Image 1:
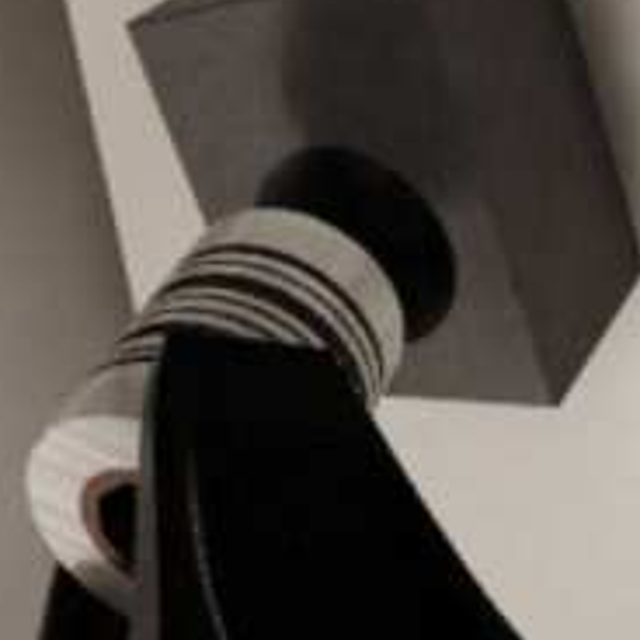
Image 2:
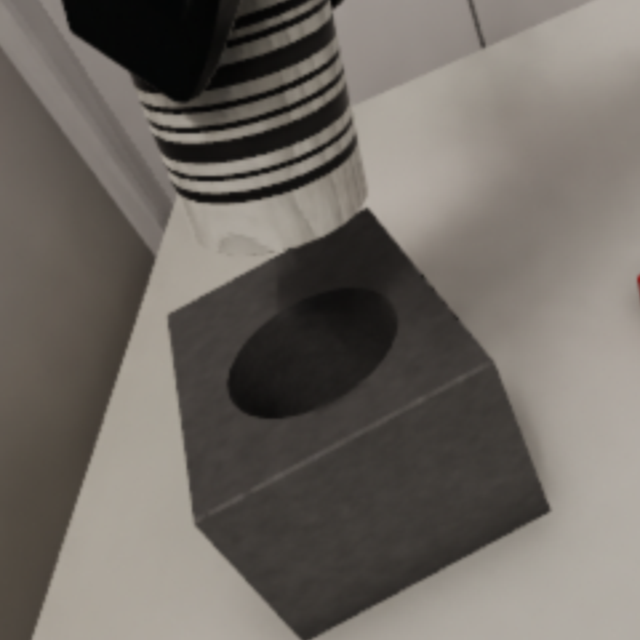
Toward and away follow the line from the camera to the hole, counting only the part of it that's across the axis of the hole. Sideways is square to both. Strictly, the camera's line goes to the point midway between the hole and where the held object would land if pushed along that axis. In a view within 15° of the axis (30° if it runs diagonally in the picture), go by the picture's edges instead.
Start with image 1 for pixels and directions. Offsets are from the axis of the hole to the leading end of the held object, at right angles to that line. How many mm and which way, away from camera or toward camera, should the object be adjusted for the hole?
9.8 mm away from the camera.

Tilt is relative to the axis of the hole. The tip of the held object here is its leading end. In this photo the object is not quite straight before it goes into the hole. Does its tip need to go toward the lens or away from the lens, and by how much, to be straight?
Toward the lens, 8°

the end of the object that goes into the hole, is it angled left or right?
left
